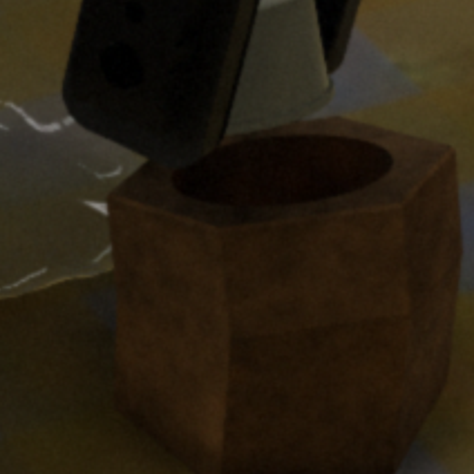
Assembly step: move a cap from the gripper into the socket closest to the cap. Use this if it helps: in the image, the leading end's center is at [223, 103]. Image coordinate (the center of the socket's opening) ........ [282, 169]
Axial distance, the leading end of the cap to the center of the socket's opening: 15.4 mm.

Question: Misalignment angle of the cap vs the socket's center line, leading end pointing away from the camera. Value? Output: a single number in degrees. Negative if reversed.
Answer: 0

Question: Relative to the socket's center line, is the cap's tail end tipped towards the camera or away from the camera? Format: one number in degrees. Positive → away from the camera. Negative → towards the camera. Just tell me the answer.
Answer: 0

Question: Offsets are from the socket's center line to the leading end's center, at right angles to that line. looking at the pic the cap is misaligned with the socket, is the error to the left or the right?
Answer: to the left

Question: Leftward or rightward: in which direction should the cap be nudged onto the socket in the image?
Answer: Rightward

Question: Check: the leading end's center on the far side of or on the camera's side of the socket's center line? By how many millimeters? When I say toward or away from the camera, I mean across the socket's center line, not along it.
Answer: 15.5 mm to the camera's side

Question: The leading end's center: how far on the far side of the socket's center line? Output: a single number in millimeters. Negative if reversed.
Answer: -15.5
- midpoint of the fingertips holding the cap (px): [211, 56]
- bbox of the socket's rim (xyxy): [171, 135, 392, 205]
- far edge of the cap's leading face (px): [221, 73]
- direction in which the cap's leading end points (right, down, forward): [0.09, 0.94, 0.33]
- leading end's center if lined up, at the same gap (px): [272, 68]
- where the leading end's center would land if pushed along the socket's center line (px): [233, 207]
